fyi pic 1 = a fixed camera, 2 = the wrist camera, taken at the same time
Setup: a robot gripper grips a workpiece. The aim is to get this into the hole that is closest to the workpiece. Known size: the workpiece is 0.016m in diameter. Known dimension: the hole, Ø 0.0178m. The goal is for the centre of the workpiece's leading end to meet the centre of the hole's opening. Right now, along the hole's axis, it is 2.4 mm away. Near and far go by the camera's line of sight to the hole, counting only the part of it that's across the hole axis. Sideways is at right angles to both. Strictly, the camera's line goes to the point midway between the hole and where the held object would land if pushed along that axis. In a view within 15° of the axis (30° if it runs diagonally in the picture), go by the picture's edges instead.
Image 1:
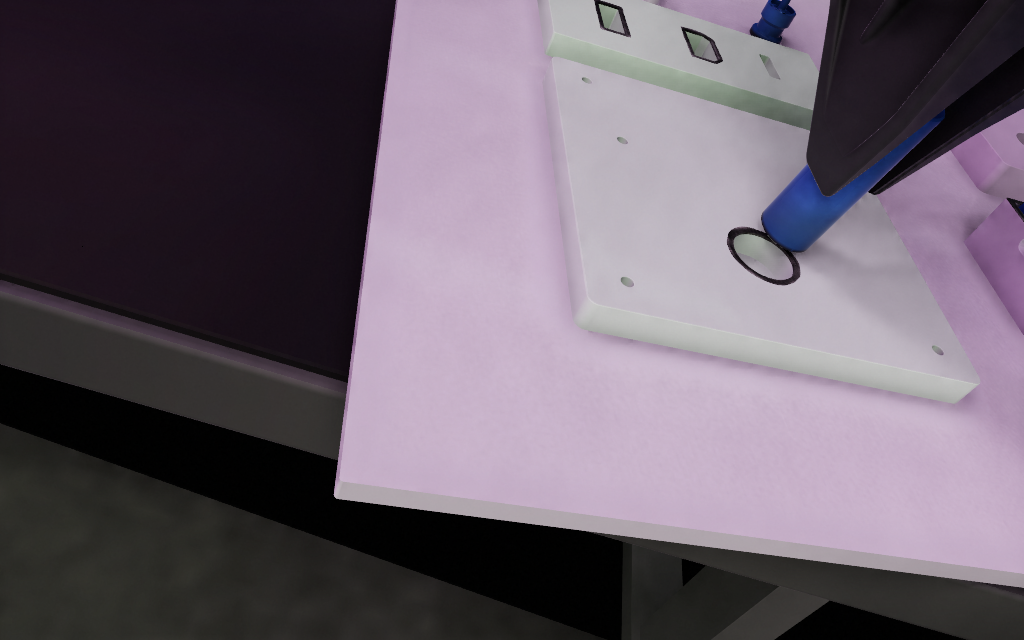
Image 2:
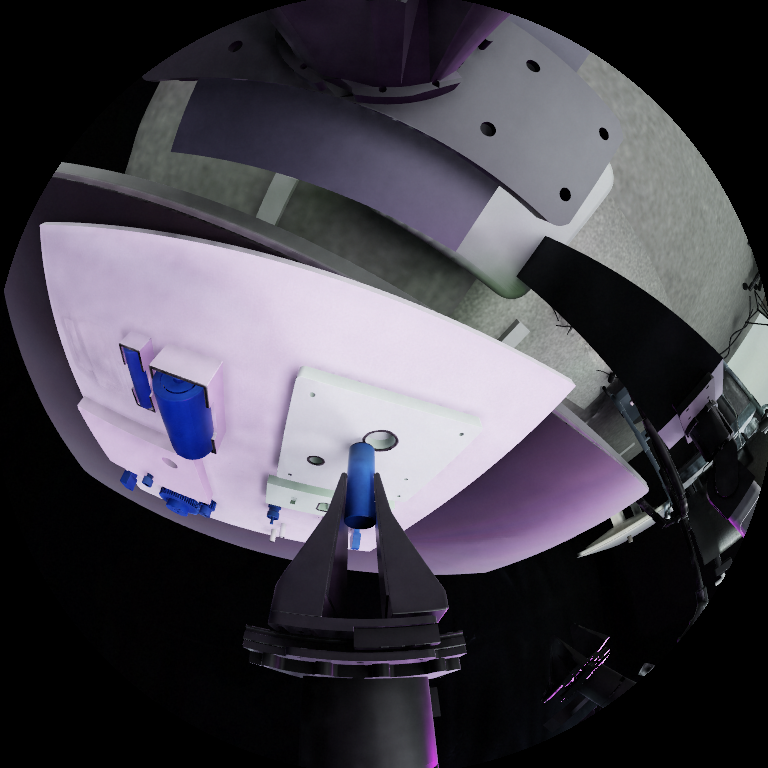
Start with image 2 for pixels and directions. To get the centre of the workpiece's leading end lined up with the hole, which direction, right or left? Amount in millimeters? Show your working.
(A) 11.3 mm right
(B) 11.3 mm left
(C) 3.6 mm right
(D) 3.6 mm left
Leading end at (361, 450), hole at (380, 441)
Gap along the axis ≈ 2.4 mm
Pushed straight in, it lands at (361, 447)
Its miss has a component of 18.5 px left
Scale that way ≈ 1.64 px/mm
Offset = 18.5 / 1.64 = 11.3 mm
Answer: A
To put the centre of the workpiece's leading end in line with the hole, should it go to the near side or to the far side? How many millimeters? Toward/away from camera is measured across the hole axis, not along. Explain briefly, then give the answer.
Image 2: leading end at (361, 450), hole at (380, 441)
Image 1: leading end at (784, 230), hole at (764, 255)
Let g be the gap along the axis, d the offset away from image 2's camera, and s the offset to the right in image 2
s ≈ -11.2 mm
In image 2 it looks 5.7 mm out along the axis: 0.8 g + 0.6 d + 0.03 s = 5.7
In image 1 it looks 0.5 mm across the axis (right is positive): -0.84 d - 0.55 s = 0.5
Solving: g = 2.5 mm, d = 6.7 mm
Answer: 6.7 mm to the near side
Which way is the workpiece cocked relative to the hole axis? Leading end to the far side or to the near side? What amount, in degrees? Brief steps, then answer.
Leading end at (361, 450)
30 mm back along its center line: (360, 490)
If it were straight, that would be at (360, 494)
The difference has a component of 3.4 px to the near side
At about 0.78 px/mm, that's 3.4 / 0.78 = 4.4 mm
Its back end leans asin(4.4 / 30) = 8° that way, so its leading end points to the far side
Answer: 8° to the far side
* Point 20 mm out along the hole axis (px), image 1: (806, 199)
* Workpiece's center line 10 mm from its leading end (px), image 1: (807, 207)
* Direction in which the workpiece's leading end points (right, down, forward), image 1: [-0.35, 0.54, 0.76]
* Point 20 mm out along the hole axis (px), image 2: (380, 469)
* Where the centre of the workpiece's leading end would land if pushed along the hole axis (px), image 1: (780, 236)
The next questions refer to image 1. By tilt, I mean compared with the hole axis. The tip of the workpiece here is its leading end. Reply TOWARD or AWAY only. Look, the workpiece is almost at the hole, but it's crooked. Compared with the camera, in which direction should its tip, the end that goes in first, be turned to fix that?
TOWARD
